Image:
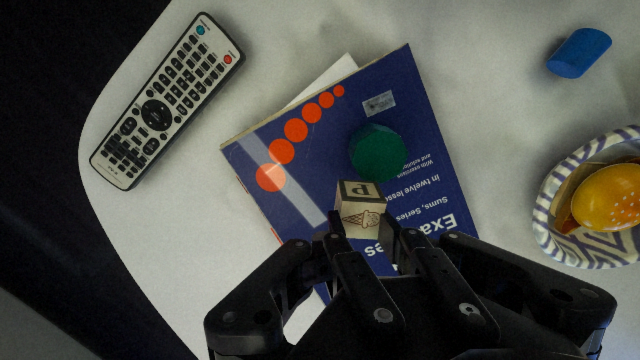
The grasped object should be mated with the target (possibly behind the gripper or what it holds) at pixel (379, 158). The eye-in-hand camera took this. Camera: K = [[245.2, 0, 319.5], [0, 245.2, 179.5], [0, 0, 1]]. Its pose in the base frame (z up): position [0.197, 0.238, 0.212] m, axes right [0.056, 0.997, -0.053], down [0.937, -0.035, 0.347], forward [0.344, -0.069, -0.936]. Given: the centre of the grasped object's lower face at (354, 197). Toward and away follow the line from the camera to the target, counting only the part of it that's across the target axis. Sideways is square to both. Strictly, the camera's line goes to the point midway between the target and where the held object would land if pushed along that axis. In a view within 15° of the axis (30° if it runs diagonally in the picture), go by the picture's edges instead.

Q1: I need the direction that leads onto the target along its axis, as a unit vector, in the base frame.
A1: [0.00, 0.00, -1.00]

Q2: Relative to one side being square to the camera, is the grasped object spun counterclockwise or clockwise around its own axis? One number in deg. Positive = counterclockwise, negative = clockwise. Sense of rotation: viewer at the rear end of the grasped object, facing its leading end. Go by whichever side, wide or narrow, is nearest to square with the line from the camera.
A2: -22

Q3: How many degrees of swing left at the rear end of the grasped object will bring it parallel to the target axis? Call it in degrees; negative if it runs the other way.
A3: +1

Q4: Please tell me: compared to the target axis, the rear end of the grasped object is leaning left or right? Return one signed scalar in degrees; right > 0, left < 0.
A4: +1

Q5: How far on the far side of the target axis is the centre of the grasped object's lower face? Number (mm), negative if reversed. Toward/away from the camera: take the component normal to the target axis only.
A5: +21.8

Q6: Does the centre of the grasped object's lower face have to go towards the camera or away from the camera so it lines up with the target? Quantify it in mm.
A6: towards, 21.8 mm

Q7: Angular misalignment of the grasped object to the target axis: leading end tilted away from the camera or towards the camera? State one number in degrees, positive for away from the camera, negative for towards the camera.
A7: -8

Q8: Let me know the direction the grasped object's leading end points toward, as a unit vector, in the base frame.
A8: [-0.12, -0.07, -0.99]

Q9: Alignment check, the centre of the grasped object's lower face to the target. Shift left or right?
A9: right

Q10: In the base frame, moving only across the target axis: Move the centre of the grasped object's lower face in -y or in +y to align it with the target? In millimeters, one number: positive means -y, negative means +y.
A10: -18.8

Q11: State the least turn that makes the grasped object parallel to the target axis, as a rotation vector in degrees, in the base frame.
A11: [4, -7, 0]
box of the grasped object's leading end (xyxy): [333, 178, 377, 215]
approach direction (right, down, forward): [0.05, -0.35, 0.94]
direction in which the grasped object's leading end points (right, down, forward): [-0.02, -0.45, 0.89]
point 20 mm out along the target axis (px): (385, 166)
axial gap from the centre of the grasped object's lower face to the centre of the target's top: 3.0 mm
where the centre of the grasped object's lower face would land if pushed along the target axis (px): (354, 196)
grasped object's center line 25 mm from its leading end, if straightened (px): (357, 213)
